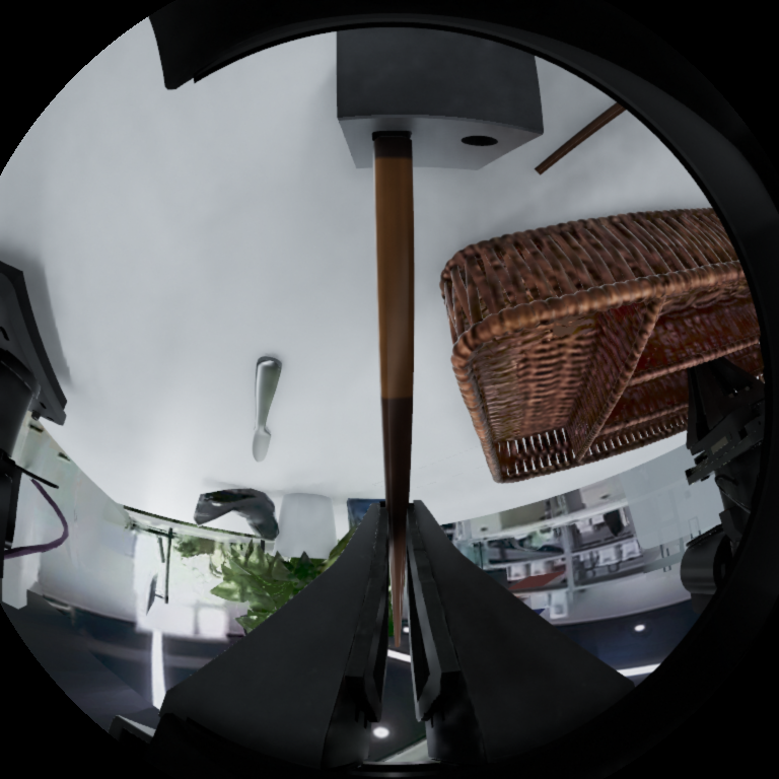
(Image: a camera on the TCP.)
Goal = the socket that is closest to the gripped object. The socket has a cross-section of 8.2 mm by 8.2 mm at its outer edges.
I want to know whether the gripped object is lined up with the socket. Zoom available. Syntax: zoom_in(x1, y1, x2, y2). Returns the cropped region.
zoom_in(300, 90, 480, 270)
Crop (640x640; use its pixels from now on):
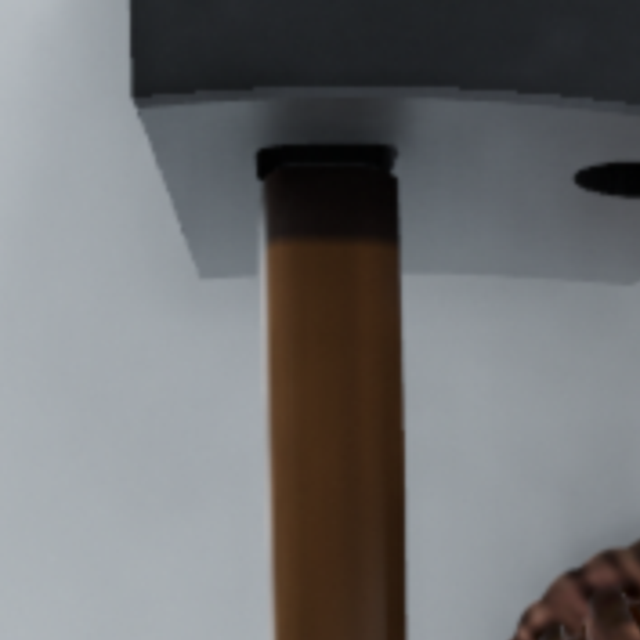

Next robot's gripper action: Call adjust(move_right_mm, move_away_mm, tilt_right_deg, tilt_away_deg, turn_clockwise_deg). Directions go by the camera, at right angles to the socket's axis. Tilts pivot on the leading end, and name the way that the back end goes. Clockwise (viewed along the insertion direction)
adjust(0.0, 2.3, 1, 4, -5)
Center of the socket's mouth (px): (325, 164)
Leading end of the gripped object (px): (326, 180)
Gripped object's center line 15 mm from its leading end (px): (331, 413)
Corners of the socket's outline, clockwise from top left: (254, 146), (401, 143), (388, 183), (257, 185)
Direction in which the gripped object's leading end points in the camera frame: [-0.02, -0.91, -0.41]
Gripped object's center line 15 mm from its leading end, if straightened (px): (335, 415)
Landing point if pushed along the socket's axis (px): (325, 153)
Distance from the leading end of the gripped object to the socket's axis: 2 mm
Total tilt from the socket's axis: 4°
